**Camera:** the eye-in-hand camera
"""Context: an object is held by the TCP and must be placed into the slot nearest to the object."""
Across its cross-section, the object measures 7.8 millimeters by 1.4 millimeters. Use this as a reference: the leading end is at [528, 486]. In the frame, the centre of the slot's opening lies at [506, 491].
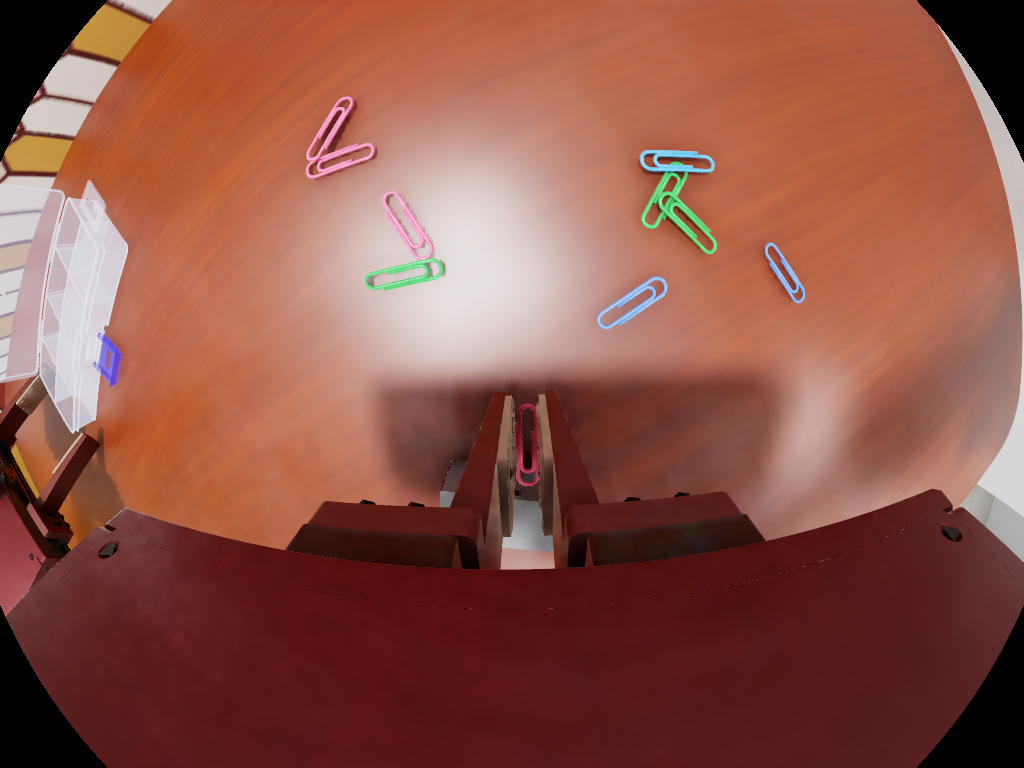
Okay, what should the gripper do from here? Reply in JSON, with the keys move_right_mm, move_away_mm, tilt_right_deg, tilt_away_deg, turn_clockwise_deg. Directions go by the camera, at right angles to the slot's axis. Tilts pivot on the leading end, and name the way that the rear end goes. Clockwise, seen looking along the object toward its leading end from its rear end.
{"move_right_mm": -7.1, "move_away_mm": -0.1, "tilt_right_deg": 9, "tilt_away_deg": -5, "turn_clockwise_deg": 0}
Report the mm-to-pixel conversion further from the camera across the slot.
1.6
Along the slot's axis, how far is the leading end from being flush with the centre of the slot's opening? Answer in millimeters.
3.2 mm
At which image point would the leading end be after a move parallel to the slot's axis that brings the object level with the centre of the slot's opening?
[527, 494]
